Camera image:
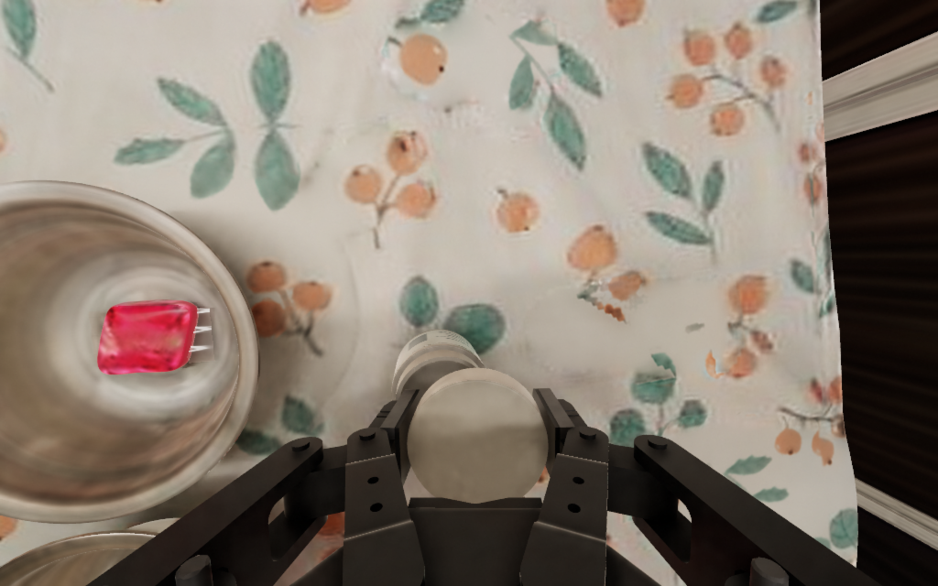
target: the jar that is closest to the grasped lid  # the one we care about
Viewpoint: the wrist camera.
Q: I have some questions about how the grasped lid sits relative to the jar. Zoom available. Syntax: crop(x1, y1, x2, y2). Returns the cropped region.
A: crop(300, 290, 570, 560)
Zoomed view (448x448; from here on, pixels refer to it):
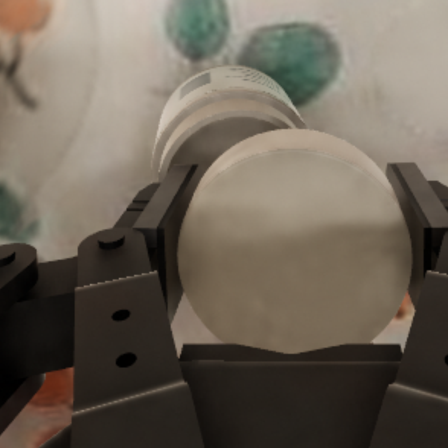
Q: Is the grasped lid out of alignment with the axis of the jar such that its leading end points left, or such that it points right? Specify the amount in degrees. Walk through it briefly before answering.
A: Leading end at (294, 231)
10 mm back along its center line: (294, 255)
If it were straight, that would be at (302, 254)
The difference has a component of 8.1 px left
At about 4.57 px/mm, that's 8.1 / 4.57 = 1.8 mm
Its back end leans asin(1.8 / 10) = 10° that way, so its leading end points right
Answer: 10° right
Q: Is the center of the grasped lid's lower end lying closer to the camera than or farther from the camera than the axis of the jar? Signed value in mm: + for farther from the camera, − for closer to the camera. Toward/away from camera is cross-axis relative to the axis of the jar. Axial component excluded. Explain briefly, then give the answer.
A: Leading end at (294, 231), jar at (238, 187)
Gap along the axis ≈ 19.4 mm
Pushed straight on, it lands at (282, 196)
Its miss has a component of 20.7 px farther from the camera
Scale that way ≈ 3.52 px/mm
Offset = 20.7 / 3.52 = 5.9 mm
Answer: +5.9
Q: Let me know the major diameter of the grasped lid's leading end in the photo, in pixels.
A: 215
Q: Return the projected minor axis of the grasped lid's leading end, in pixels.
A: 201
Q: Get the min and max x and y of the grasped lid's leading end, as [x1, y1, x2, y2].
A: [187, 128, 402, 330]
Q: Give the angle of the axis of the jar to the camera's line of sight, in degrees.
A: 24
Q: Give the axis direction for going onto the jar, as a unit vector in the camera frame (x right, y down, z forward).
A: [-0.14, -0.10, 0.98]
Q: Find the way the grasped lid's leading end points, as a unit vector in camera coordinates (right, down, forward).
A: [0.03, -0.12, 0.99]
